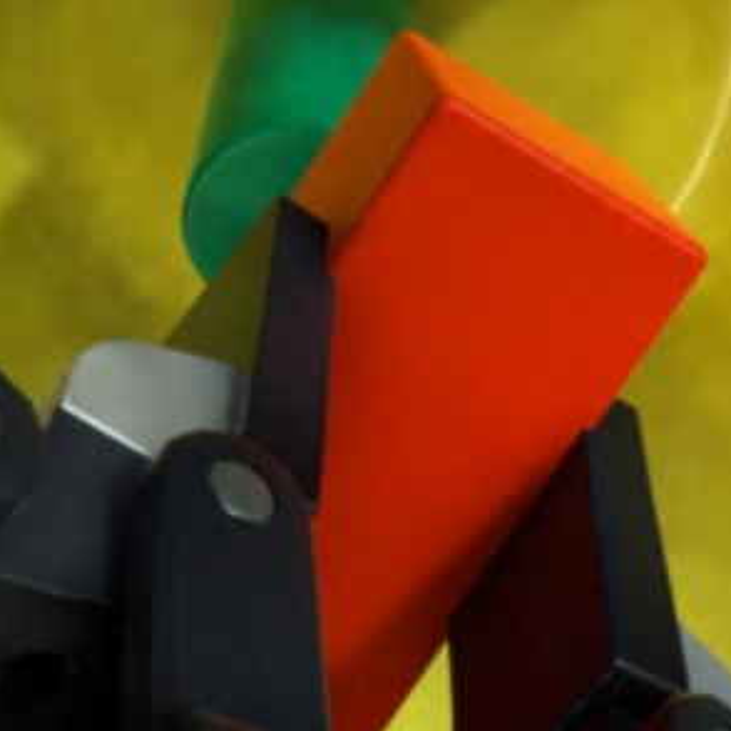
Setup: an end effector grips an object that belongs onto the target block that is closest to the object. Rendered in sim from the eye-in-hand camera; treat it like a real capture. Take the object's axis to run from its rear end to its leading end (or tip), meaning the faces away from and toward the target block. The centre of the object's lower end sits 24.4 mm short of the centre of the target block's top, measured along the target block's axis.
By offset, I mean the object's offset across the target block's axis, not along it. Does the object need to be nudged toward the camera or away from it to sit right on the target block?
Away from it
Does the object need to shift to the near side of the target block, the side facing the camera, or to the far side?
far
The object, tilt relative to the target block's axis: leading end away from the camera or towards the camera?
away
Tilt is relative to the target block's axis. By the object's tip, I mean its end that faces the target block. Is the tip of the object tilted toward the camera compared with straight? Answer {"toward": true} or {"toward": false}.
{"toward": false}
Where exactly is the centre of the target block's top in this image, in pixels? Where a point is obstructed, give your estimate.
(300, 229)
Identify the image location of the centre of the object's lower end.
(358, 332)
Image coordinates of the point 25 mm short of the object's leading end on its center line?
(388, 438)
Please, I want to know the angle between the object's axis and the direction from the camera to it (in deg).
23°
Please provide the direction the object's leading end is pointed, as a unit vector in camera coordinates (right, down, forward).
[-0.12, -0.21, 0.97]
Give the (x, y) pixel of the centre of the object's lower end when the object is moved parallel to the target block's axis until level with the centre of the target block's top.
(364, 211)
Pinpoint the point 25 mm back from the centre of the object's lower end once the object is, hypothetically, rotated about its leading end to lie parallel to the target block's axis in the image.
(351, 492)
